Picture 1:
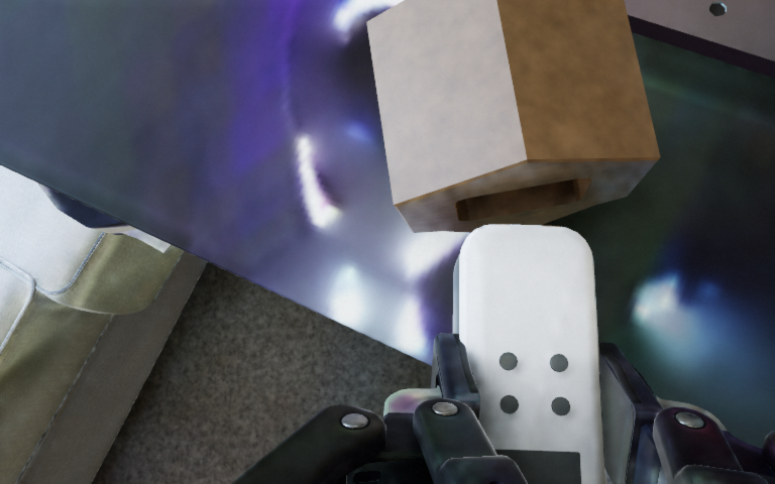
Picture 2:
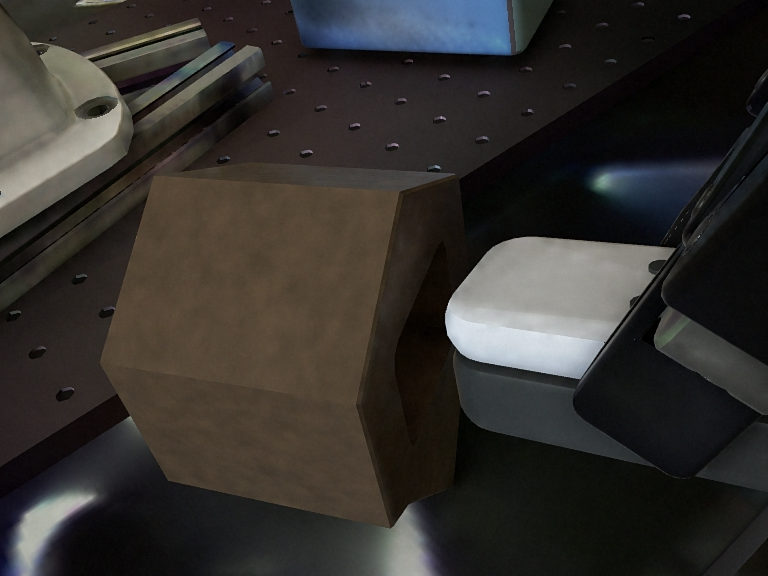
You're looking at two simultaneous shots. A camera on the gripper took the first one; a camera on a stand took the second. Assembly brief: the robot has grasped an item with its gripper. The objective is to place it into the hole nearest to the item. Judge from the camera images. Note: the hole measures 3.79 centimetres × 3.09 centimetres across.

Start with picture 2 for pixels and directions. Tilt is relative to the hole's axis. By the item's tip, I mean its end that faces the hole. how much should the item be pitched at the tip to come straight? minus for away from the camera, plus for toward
+11°
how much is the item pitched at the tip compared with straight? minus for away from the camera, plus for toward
-11°
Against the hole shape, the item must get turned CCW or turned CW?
CCW
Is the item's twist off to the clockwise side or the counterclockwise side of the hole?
clockwise
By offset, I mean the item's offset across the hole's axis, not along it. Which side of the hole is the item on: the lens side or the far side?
the lens side
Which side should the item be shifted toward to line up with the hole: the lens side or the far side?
the far side
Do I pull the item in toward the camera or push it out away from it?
Push it out away from the camera, 9.5 mm.
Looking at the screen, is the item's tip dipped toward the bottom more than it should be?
No
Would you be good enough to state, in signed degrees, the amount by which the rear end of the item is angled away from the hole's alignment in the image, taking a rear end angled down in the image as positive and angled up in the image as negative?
+2°
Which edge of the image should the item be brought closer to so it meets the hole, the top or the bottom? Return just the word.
bottom
